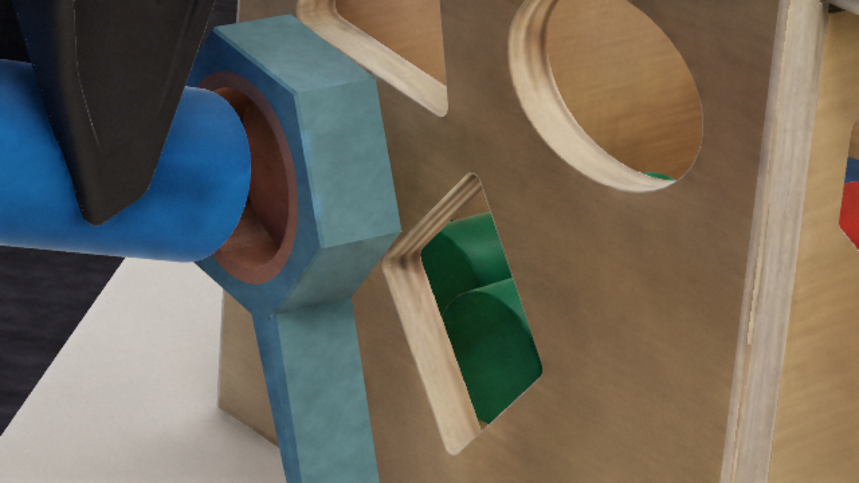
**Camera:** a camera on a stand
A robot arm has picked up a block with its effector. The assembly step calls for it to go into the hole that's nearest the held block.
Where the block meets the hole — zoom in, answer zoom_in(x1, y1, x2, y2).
zoom_in(0, 0, 400, 400)
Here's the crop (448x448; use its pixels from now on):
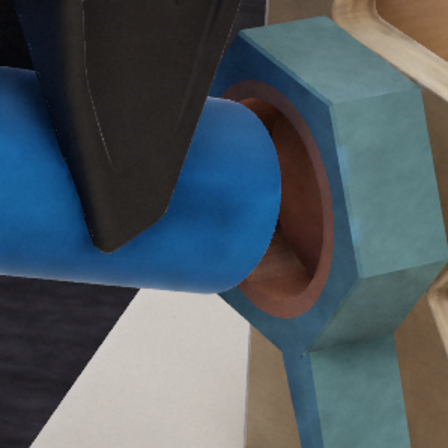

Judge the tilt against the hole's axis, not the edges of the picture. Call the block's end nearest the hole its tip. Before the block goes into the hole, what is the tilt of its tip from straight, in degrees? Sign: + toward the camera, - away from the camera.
-13°

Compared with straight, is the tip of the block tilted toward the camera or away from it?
The tip is tilted 13° away from the camera.

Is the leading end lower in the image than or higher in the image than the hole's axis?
higher

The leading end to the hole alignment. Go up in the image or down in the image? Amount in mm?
down, 2 mm

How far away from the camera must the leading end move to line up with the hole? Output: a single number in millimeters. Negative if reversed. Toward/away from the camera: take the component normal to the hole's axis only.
0
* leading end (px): x=215, y=196
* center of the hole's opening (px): x=266, y=199
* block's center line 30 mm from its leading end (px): x=61, y=178
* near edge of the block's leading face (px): x=283, y=188
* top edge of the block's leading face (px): x=213, y=100
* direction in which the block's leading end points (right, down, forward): [0.69, 0.08, 0.72]
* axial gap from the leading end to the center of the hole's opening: 9 mm
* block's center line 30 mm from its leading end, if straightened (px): x=40, y=231
